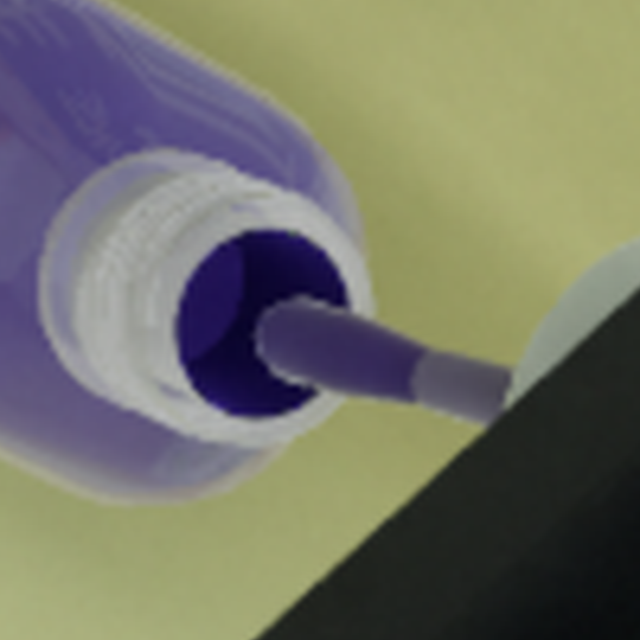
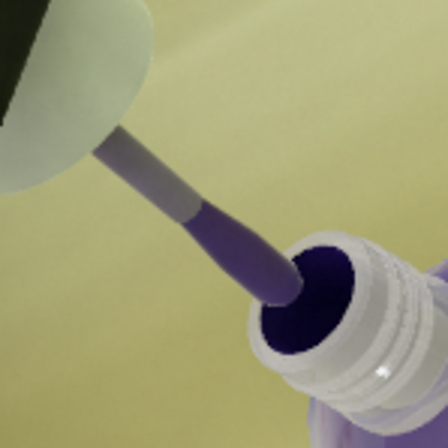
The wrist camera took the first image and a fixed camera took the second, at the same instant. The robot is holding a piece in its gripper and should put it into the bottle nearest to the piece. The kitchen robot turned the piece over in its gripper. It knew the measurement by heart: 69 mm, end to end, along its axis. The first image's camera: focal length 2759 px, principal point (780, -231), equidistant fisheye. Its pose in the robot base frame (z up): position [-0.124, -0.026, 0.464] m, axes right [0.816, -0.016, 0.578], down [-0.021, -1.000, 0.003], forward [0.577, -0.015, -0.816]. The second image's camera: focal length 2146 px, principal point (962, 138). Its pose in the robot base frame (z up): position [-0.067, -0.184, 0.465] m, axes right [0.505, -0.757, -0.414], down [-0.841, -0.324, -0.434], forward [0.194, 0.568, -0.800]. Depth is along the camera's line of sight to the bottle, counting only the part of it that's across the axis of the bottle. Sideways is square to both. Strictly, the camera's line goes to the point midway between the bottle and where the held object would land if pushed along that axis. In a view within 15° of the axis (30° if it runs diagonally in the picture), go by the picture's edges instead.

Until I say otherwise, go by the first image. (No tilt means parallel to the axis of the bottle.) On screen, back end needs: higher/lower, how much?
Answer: Lower, 4°

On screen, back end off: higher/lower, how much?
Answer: Higher, 4°

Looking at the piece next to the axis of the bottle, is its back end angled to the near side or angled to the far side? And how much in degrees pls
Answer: 7° to the far side

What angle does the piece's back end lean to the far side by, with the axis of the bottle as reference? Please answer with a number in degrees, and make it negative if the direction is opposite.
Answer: 7
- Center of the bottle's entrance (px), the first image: (265, 324)
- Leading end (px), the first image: (280, 334)
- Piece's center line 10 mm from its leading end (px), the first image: (404, 370)
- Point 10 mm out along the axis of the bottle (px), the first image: (359, 364)
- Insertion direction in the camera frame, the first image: [-0.58, 0.00, 0.82]
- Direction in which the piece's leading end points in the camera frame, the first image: [-0.68, 0.00, 0.73]
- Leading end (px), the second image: (286, 290)
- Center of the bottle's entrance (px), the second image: (306, 298)
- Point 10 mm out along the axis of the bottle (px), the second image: (217, 248)
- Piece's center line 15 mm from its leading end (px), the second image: (165, 189)
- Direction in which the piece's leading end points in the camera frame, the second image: [0.34, 0.55, 0.76]
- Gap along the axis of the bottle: 2 mm
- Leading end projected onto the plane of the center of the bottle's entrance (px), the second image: (304, 301)
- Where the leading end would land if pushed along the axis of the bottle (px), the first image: (261, 326)
